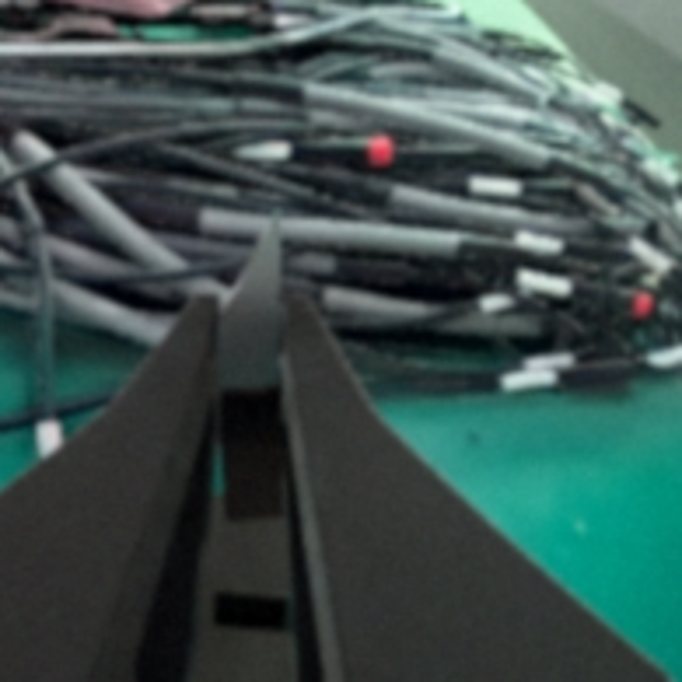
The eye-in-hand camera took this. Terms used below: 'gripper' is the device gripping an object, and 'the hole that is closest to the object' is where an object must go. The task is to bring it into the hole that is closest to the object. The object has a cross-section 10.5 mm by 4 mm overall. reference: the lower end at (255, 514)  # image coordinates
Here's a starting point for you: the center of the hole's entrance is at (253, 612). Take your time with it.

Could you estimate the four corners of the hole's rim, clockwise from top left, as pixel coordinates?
(215, 590), (292, 598), (293, 632), (212, 625)
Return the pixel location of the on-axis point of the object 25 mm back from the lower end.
(253, 422)
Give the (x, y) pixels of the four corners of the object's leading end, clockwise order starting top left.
(223, 507), (284, 502), (287, 520), (225, 525)
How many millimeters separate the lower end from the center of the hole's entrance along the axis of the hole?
23 mm
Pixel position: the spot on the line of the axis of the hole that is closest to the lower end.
(278, 546)
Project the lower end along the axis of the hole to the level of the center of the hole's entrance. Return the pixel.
(233, 581)
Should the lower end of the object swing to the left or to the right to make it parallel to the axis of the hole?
left
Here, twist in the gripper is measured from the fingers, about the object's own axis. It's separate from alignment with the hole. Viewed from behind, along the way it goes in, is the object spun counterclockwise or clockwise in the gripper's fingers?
counterclockwise
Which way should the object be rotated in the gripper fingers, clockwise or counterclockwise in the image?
Clockwise
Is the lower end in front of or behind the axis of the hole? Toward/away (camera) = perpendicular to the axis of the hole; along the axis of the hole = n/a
behind
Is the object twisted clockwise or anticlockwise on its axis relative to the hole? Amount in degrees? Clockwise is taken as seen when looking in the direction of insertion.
7° anticlockwise
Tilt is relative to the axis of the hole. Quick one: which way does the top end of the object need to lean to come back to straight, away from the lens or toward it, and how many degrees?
Away from the lens, 6°
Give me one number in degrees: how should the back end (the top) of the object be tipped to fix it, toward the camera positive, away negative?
-6°
